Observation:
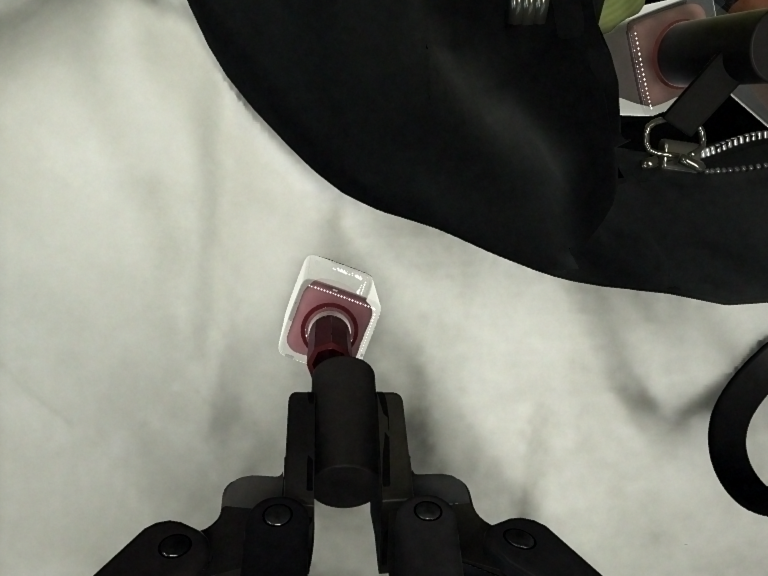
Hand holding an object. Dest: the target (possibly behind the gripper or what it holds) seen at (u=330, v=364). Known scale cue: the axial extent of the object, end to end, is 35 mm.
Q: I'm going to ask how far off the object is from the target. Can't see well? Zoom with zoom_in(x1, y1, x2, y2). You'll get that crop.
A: zoom_in(220, 290, 430, 500)
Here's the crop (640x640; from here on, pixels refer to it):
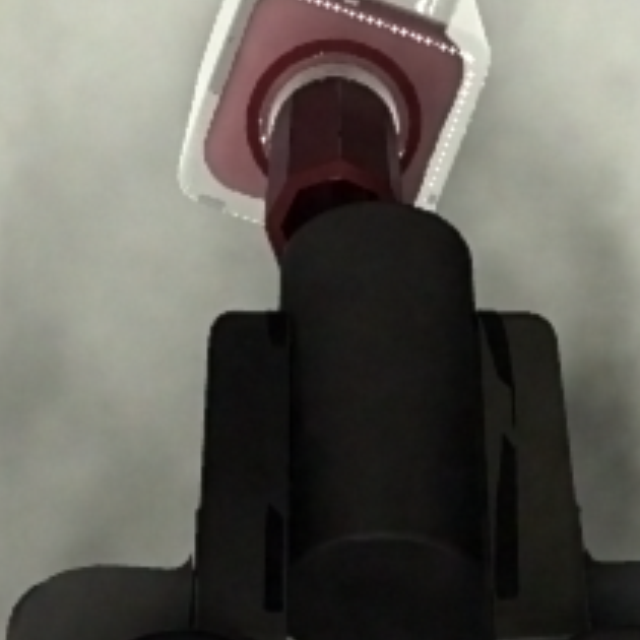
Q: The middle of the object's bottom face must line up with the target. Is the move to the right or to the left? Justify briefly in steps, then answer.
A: Leading end at (376, 266), target at (335, 228)
Gap along the axis ≈ 4.4 mm
Pushed straight on, it lands at (375, 248)
Its miss has a component of 38.9 px to the right
Scale that way ≈ 11.19 px/mm
Offset = 38.9 / 11.19 = 3.5 mm
Answer: left
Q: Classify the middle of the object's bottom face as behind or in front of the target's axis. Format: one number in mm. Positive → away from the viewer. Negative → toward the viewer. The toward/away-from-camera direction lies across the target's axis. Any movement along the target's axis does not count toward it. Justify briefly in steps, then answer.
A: Leading end at (376, 266), target at (335, 228)
Gap along the axis ≈ 4.4 mm
Pushed straight on, it lands at (375, 248)
Its miss has a component of 22.0 px away from the viewer
Scale that way ≈ 10.55 px/mm
Offset = 22.0 / 10.55 = 2.1 mm
Answer: 2.1
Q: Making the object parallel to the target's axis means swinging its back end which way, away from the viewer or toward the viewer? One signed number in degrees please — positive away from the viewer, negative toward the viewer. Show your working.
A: If it were straight, the object would be seen about 21° from end-on
It's seen about 47° from end-on
Its back end leans 47 - 21 = 26° away from the viewer, so its leading end points toward the viewer
Answer: -26
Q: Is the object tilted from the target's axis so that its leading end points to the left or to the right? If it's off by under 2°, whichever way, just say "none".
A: none
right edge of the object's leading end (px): (472, 263)
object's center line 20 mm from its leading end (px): (379, 449)
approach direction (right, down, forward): [-0.08, -0.23, 0.97]
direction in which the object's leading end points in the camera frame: [-0.06, -0.64, 0.77]
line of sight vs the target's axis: 20°
